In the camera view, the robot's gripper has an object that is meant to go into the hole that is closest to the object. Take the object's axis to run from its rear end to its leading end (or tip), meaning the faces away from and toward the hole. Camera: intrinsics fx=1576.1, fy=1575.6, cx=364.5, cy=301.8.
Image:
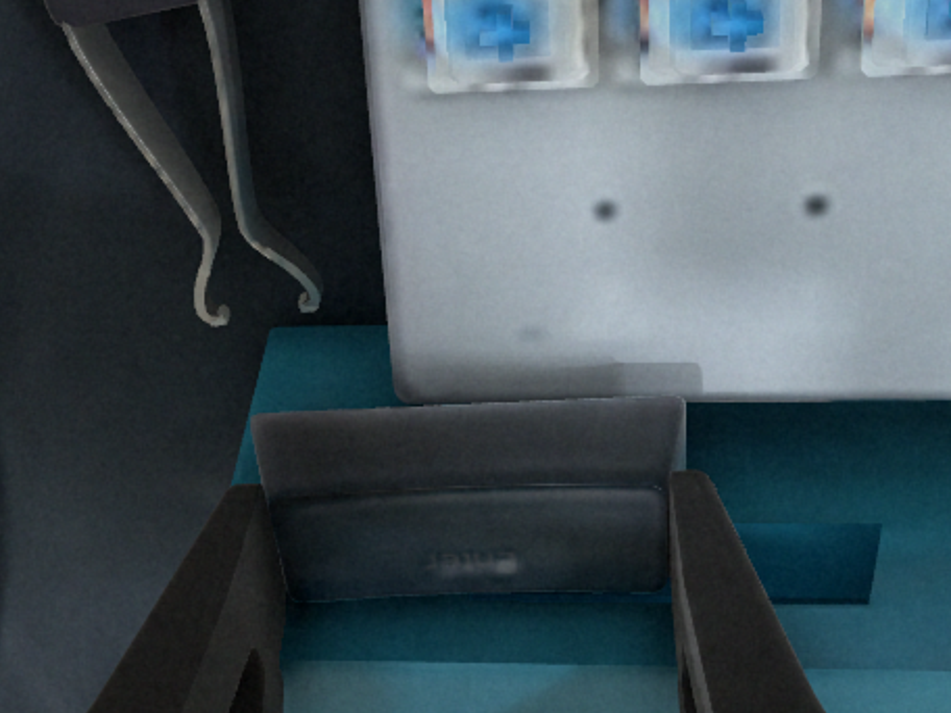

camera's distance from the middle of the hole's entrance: 16.2 cm
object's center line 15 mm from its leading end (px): (464, 460)
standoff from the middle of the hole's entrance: 1 mm
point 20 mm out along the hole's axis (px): (665, 410)
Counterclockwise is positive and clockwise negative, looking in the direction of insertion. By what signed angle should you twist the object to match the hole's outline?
-2°
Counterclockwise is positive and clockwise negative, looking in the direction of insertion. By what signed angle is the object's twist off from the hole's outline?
+2°
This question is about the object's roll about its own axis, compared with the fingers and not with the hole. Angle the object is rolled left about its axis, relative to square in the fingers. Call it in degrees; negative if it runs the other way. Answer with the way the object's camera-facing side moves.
-1
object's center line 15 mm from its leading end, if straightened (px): (467, 463)
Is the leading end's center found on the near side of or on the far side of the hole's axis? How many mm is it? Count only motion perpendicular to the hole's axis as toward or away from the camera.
near side, 2 mm
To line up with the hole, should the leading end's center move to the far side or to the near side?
far side
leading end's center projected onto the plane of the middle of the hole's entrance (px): (477, 580)
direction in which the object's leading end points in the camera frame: [0.12, 0.81, 0.57]
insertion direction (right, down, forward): [0.10, 0.80, 0.59]
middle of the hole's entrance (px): (663, 562)
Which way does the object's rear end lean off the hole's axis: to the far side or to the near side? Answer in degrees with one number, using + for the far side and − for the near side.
1
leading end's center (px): (476, 574)
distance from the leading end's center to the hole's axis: 19 mm
